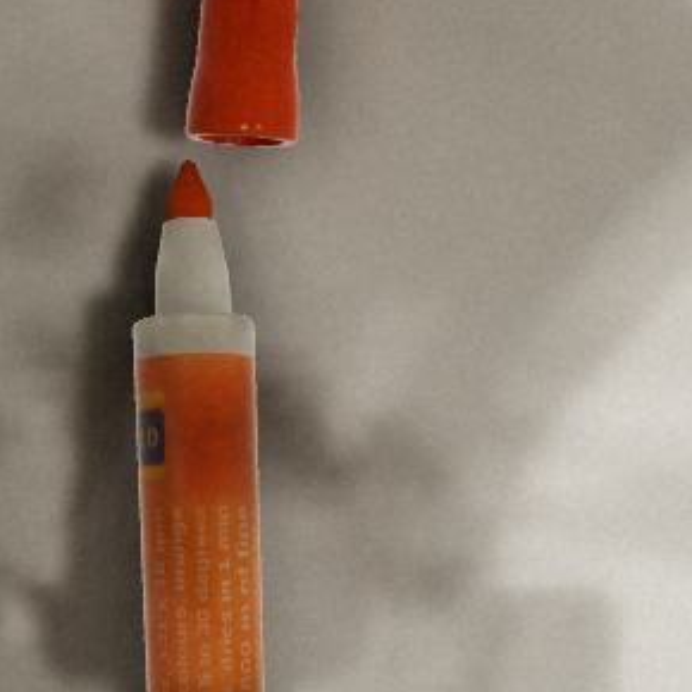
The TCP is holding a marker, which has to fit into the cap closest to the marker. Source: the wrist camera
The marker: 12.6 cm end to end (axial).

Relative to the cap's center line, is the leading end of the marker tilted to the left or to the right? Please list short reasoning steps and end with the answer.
Leading end at (187, 159)
50 mm back along its center line: (200, 531)
If it were straight, that would be at (168, 519)
The difference has a component of 33.0 px to the right
At about 7.02 px/mm, that's 33.0 / 7.02 = 4.7 mm
Its tail end leans asin(4.7 / 50) = 5° that way, so its leading end points to the left
So: left
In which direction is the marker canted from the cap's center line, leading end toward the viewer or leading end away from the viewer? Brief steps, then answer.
If it were straight, the marker would be seen about 85° from end-on
It's seen about 72° from end-on
Its tail end leans 85 - 72 = 13° toward the viewer, so its leading end points away from the viewer
So: away
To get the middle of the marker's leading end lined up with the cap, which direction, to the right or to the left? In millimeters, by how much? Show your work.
Leading end at (187, 159), cap at (241, 140)
Gap along the axis ≈ 2.5 mm
Pushed straight in, it lands at (188, 139)
Its miss has a component of 52.4 px to the left
Scale that way ≈ 7.55 px/mm
Offset = 52.4 / 7.55 = 6.9 mm
So: 6.9 mm right
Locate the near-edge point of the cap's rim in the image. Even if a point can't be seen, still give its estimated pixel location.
(242, 135)
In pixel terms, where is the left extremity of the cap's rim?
(198, 137)
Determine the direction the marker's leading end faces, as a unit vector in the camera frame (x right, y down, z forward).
[-0.03, -1.00, -0.05]
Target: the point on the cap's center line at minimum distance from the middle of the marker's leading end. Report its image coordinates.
(239, 161)
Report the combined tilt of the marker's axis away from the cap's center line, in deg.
14
